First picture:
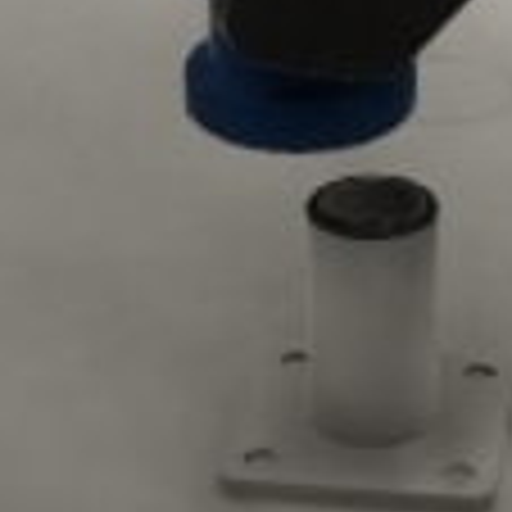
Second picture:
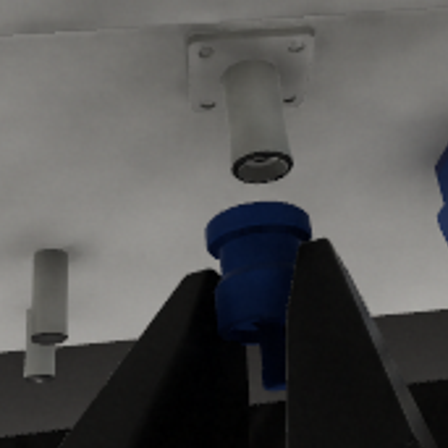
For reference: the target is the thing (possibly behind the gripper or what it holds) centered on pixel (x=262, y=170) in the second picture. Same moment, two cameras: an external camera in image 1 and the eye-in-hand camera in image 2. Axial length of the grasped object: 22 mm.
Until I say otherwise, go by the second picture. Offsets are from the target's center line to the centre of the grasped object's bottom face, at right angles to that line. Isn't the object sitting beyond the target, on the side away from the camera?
Yes
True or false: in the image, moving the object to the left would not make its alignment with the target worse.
False
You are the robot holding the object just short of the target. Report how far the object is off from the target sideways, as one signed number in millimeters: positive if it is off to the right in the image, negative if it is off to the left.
-2 mm
